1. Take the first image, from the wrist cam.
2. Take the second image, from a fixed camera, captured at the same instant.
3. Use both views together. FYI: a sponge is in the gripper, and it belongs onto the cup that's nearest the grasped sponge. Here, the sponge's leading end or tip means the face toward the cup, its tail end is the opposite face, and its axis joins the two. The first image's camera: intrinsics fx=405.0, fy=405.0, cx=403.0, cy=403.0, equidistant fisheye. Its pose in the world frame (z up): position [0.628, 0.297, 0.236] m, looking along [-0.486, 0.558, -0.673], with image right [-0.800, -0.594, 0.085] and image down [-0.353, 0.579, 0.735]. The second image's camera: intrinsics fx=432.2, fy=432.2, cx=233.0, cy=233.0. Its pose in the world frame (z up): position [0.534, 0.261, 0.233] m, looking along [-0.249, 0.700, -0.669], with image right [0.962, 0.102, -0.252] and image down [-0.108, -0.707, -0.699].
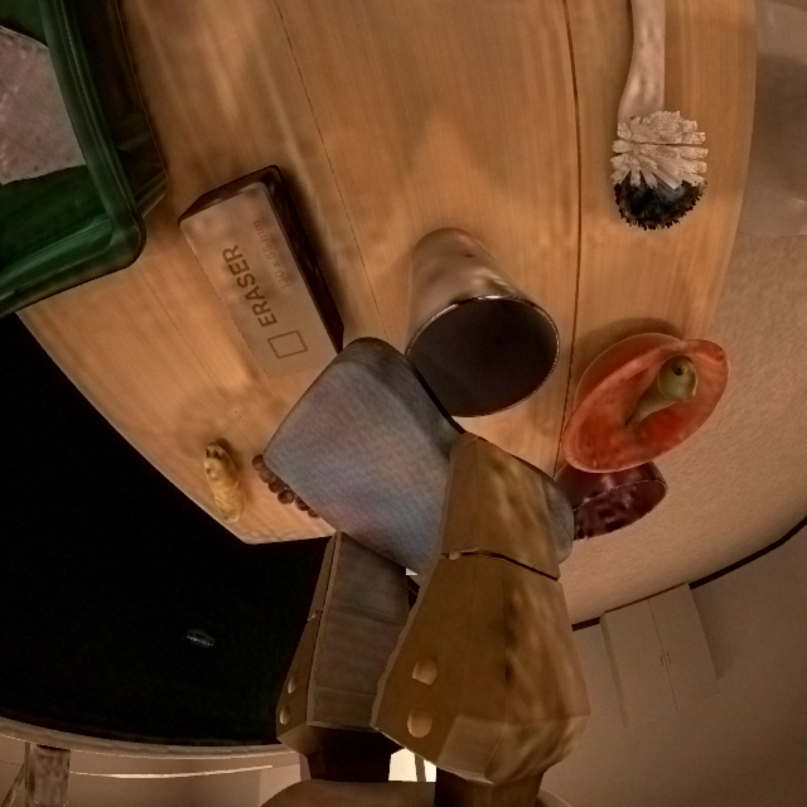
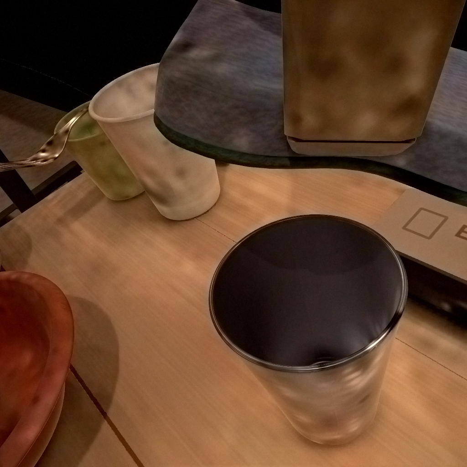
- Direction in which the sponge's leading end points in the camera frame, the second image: [-0.15, 0.68, 0.71]

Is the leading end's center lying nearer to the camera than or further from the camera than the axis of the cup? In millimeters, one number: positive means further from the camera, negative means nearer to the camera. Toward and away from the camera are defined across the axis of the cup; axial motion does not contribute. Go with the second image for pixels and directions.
27.2

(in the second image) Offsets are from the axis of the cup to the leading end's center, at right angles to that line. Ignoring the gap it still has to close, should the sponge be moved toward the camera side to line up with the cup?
Yes
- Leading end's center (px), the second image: (333, 120)
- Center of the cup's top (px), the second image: (301, 280)
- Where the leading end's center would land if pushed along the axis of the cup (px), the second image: (344, 223)

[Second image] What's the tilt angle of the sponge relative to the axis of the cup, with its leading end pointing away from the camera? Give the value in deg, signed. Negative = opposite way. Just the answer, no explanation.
2

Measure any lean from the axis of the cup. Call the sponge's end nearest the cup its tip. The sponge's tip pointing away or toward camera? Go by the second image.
away
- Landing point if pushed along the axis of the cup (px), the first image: (415, 387)
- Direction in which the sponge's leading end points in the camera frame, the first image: [0.24, -0.53, 0.81]

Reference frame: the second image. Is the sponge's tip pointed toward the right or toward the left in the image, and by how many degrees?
Toward the left, 24°

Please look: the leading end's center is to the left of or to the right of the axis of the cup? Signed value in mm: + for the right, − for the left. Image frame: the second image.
20.1
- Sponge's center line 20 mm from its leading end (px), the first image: (417, 514)
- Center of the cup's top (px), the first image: (484, 364)
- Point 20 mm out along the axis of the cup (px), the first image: (495, 396)
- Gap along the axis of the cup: 49.2 mm
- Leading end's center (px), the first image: (428, 477)
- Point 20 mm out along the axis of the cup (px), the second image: (293, 244)

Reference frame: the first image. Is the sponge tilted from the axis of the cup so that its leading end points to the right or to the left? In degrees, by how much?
Right, 15°

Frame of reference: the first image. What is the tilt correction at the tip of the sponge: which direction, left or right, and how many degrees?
Left, 15°
